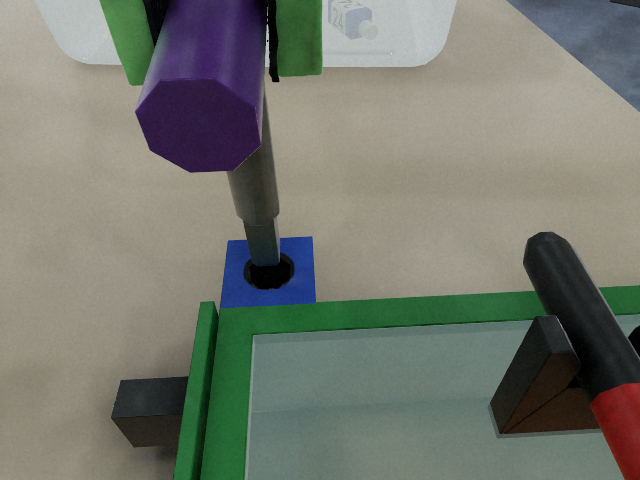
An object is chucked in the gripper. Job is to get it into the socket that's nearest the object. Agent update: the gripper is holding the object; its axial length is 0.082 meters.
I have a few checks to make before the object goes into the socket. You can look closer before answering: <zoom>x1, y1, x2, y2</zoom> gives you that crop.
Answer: <zoom>140, 130, 330, 320</zoom>
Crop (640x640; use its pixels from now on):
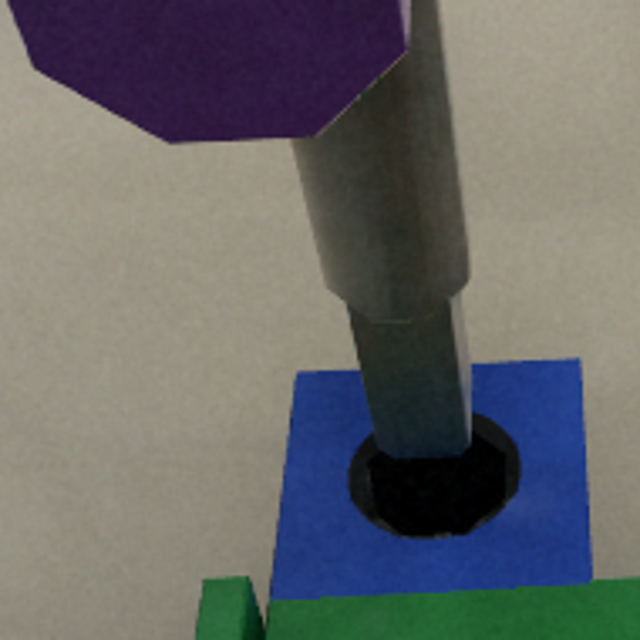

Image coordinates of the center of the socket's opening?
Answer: (434, 471)

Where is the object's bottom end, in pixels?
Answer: (429, 430)

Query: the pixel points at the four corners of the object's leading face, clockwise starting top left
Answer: (390, 401), (469, 397), (468, 461), (387, 465)

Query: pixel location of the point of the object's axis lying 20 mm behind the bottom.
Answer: (401, 279)

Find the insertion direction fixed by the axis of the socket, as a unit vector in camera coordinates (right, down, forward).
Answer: [0.02, 0.70, 0.72]

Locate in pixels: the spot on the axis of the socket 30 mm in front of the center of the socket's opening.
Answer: (398, 222)

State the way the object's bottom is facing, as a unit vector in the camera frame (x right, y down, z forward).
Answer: [0.02, 0.62, 0.78]

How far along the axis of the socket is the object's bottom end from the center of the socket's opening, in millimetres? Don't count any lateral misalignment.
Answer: 7 mm

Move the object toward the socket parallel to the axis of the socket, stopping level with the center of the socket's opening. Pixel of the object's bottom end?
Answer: (437, 484)

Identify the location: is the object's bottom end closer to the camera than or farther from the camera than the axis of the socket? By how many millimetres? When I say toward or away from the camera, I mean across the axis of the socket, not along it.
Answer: 2 mm closer

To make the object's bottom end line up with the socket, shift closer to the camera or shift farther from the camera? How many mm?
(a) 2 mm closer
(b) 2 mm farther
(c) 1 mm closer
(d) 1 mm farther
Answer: b

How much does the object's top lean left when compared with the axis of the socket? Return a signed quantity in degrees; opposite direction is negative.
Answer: 1

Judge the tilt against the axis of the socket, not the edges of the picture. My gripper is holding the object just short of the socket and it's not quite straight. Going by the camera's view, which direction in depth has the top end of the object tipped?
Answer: Toward the camera

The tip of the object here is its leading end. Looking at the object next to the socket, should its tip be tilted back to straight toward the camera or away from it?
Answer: Its tip should be tilted back toward the camera.

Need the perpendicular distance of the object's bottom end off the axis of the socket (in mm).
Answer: 2
